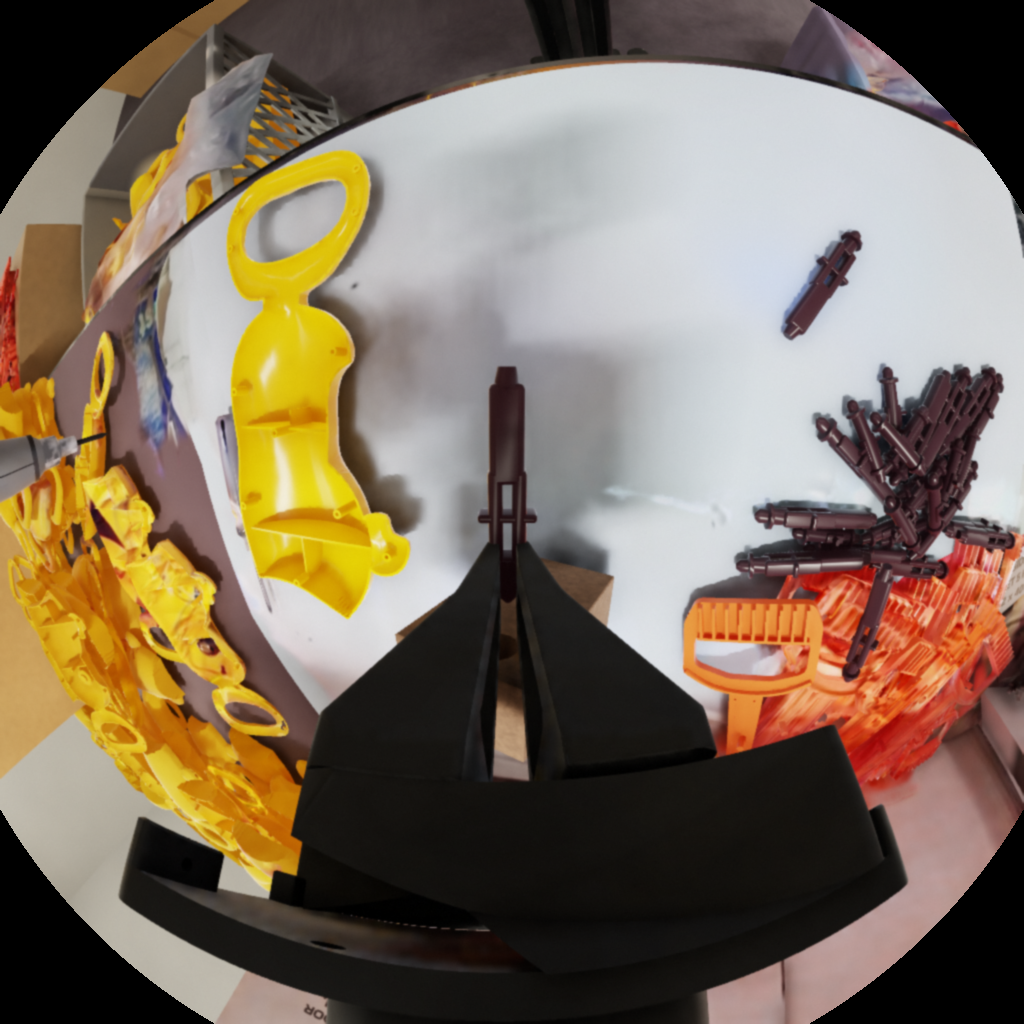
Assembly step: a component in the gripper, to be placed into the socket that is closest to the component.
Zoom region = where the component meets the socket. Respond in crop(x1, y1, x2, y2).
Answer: crop(400, 450, 640, 690)
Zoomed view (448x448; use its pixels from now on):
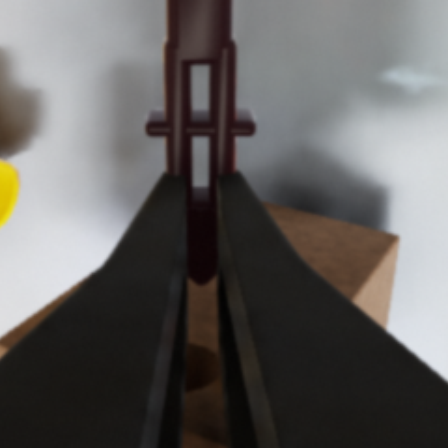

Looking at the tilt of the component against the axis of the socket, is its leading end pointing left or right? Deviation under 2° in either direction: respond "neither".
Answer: neither

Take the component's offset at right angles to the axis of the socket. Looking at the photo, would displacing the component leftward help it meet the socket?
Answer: Yes

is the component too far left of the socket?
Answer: no

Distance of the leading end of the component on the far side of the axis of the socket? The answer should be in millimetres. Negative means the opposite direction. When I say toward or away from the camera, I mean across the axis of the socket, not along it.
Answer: 2.7
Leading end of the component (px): (201, 281)
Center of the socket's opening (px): (183, 366)
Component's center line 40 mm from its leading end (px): (200, 34)
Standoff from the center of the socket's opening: 15.1 mm
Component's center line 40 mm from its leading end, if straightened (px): (202, 34)
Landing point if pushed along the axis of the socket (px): (201, 356)
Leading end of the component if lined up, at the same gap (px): (182, 291)
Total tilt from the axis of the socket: 1°
